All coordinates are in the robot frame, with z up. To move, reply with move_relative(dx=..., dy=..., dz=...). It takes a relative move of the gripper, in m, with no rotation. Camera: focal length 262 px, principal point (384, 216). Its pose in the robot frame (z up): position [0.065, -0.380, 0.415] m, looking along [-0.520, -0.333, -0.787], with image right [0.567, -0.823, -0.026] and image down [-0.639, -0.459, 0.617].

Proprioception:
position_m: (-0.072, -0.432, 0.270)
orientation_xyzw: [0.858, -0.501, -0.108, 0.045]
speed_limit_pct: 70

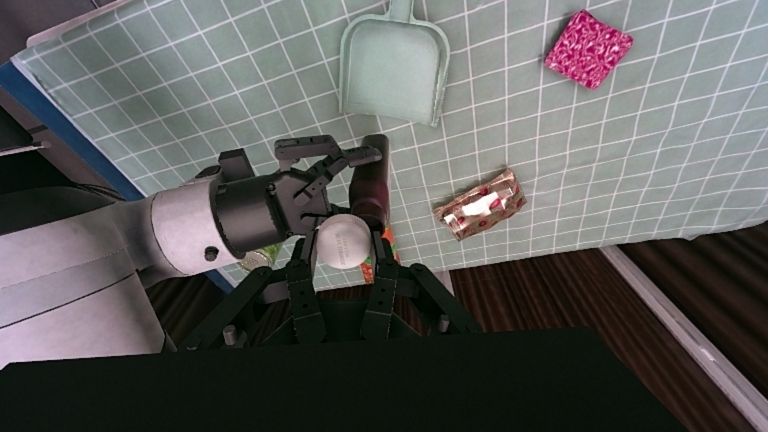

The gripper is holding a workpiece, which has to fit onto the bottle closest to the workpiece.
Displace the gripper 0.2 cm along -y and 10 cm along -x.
move_relative(dx=-0.100, dy=-0.002, dz=0.000)
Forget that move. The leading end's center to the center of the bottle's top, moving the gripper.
move_relative(dx=-0.008, dy=-0.023, dz=-0.034)
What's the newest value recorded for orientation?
[0.858, -0.501, -0.108, 0.045]
